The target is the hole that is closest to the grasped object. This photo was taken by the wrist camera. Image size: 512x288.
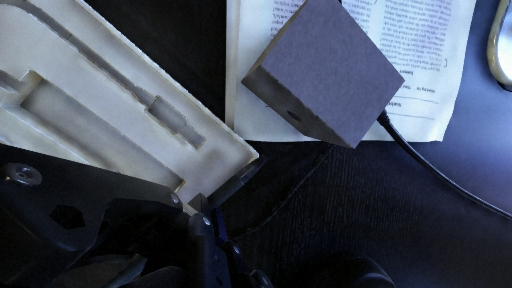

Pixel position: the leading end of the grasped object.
[265, 157]

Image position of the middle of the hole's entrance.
[294, 116]

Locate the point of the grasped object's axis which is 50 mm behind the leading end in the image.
[206, 206]

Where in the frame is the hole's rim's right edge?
[302, 122]

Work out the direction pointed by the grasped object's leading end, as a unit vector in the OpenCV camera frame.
[0.76, -0.65, 0.00]

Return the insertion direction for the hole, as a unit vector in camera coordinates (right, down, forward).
[0.60, -0.80, 0.00]

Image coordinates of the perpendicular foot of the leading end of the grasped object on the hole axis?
[265, 156]

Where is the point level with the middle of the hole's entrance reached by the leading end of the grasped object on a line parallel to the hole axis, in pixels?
[295, 116]

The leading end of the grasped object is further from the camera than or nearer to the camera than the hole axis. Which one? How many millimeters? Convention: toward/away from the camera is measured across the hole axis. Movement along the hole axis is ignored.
Hard to tell from this view: somewhere between 8 mm nearer and 5 mm further. A closer look or another angle would help.

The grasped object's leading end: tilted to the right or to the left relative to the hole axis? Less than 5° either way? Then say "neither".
Right

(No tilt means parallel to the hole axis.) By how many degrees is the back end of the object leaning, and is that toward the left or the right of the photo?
13°, toward the left.
